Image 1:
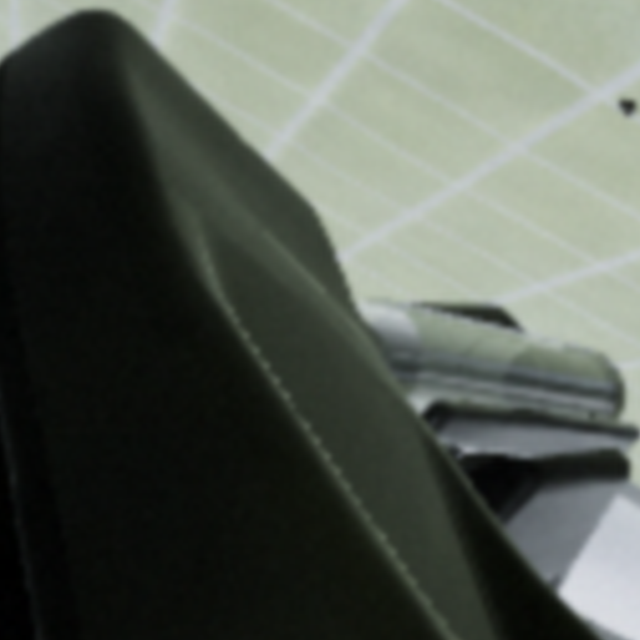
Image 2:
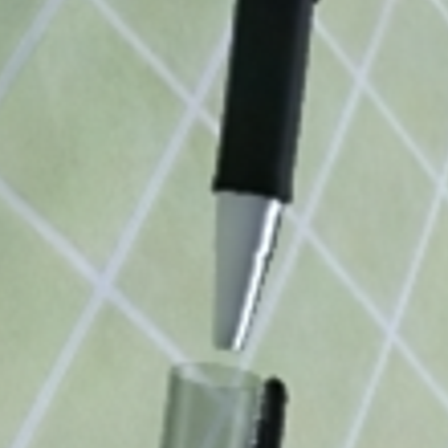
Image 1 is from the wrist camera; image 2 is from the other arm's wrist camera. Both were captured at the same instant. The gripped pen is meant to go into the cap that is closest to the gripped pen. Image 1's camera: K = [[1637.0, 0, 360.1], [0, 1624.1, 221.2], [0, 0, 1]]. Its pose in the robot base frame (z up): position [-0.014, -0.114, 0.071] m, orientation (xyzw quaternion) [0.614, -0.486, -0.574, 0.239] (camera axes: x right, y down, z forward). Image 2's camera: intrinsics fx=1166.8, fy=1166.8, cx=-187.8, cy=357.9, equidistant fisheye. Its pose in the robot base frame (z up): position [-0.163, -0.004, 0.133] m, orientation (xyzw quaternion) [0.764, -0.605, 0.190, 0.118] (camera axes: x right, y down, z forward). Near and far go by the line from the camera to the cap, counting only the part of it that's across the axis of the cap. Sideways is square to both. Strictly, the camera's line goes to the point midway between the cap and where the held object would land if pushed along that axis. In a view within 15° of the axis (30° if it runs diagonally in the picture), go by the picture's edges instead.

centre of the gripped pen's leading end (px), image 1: (375, 356)
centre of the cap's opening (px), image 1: (372, 358)
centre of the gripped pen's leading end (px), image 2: (227, 349)
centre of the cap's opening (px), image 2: (216, 375)
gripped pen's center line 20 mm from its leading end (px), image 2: (257, 153)
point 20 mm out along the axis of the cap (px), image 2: (240, 175)
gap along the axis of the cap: 2.4 mm
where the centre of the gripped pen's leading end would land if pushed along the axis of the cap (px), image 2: (224, 372)
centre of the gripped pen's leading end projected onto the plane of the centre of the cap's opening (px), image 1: (390, 359)

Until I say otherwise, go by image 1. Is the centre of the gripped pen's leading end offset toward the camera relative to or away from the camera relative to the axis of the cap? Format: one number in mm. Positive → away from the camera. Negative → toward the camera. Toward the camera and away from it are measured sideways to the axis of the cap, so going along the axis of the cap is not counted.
-1.7

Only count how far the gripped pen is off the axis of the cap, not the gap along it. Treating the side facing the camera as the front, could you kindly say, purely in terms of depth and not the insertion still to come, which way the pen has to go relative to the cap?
Toward the back

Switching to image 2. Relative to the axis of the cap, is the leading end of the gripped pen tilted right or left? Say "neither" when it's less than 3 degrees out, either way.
neither

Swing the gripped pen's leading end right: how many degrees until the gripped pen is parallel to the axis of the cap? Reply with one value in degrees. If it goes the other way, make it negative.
+2
